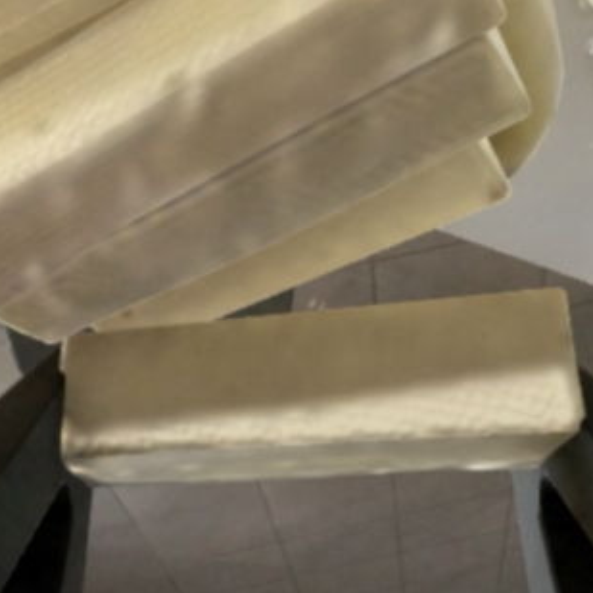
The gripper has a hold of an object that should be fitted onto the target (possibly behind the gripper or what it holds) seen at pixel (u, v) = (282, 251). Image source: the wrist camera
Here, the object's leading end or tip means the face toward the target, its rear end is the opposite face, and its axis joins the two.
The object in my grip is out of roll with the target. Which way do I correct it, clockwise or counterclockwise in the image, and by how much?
Counterclockwise, by 11°.
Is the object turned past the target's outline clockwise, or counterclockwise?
clockwise
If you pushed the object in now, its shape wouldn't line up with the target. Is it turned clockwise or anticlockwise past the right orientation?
It's turned clockwise past it.
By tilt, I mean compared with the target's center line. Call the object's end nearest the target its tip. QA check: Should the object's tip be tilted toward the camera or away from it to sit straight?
The tip should be tilted 10° away from the camera.
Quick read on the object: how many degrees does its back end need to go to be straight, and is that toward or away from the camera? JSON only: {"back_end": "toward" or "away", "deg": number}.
{"back_end": "toward", "deg": 10}
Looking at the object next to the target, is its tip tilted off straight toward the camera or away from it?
Its tip is tilted off toward the camera.
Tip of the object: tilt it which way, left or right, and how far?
11° to the left
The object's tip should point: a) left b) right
a
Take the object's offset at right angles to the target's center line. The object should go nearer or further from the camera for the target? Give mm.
Nearer, 1.9 mm.
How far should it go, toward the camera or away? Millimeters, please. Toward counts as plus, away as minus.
+1.9 mm
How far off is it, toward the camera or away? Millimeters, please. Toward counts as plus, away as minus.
-1.9 mm
